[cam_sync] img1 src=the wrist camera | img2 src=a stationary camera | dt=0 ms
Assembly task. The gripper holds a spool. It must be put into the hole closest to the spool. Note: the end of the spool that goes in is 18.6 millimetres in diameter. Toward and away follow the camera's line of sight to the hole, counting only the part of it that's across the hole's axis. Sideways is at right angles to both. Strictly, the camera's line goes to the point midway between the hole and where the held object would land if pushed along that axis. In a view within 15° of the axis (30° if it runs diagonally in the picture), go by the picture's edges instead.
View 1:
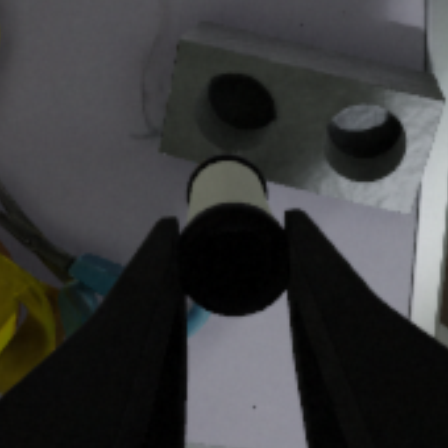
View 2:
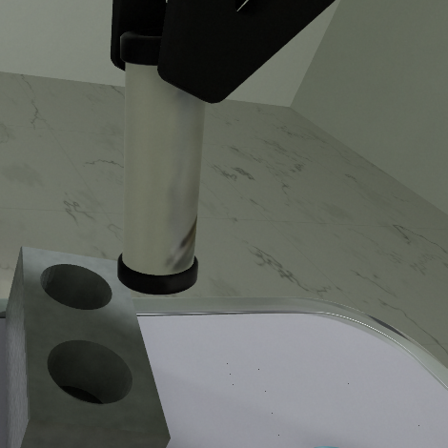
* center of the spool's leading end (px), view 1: (226, 191)
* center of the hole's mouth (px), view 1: (234, 112)
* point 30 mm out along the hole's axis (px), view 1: (210, 153)
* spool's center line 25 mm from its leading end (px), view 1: (226, 217)
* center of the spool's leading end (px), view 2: (156, 276)
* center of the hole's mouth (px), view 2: (89, 370)
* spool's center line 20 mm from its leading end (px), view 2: (161, 197)
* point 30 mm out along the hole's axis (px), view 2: (124, 276)
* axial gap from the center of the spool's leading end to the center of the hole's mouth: 28 mm
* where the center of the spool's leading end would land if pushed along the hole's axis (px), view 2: (122, 360)
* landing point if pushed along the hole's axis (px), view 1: (246, 149)
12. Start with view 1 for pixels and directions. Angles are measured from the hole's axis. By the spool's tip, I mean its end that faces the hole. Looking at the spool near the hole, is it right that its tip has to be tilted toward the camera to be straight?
Yes
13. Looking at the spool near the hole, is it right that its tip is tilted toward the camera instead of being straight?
No
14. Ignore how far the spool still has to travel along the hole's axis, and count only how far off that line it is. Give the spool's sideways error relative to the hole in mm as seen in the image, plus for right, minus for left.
+8 mm
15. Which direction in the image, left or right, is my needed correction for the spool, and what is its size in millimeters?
Left, 8 mm
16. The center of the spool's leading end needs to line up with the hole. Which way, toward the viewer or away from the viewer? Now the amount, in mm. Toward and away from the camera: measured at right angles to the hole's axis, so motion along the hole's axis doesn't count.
8 mm toward
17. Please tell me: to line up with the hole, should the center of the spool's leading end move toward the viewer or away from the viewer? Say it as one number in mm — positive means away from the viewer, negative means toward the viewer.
-8
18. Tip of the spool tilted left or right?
Left
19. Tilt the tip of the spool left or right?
Right
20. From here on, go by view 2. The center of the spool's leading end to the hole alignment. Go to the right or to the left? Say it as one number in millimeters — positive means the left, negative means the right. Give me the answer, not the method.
7
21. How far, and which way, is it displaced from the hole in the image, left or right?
7 mm right
